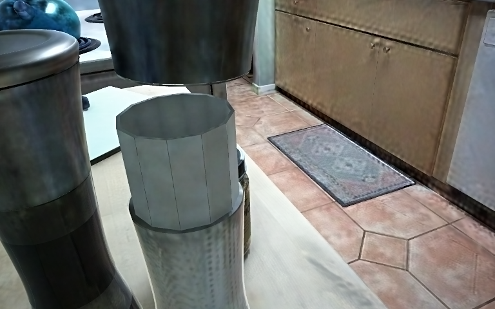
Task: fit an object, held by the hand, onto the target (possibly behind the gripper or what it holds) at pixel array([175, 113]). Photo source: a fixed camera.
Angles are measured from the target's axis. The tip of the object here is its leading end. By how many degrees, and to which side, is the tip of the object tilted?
3.7° to the left

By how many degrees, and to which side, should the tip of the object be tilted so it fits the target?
3.7° to the right

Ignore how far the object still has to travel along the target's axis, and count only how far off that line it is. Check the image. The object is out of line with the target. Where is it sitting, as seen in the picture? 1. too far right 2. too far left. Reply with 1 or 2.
1

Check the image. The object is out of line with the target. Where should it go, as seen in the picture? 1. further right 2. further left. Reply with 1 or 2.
2

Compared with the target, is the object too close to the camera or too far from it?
Too far

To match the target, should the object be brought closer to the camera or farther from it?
Closer

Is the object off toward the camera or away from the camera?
away from the camera

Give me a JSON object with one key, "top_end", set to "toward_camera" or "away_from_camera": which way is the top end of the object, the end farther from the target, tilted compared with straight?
{"top_end": "away_from_camera"}

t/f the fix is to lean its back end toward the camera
true

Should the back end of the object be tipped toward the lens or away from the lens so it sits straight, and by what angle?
Toward the lens, 2.7°
